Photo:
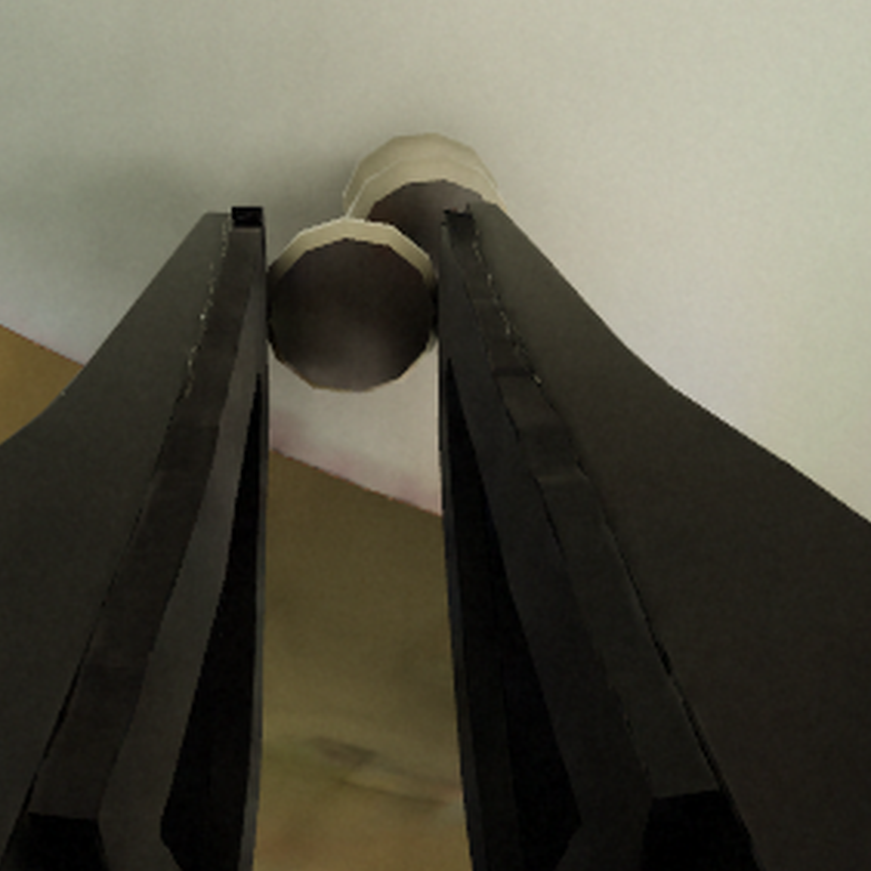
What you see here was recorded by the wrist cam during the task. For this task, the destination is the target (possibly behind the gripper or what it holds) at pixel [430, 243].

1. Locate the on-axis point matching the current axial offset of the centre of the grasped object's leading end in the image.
(439, 293)
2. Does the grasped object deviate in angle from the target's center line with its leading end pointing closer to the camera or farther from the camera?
Farther
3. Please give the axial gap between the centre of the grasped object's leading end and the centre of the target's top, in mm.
9
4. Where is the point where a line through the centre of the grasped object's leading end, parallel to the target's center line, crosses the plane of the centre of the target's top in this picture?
(349, 250)
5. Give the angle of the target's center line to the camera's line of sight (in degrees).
30.2
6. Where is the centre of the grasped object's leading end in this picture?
(351, 301)
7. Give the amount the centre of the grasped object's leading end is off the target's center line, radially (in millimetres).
8
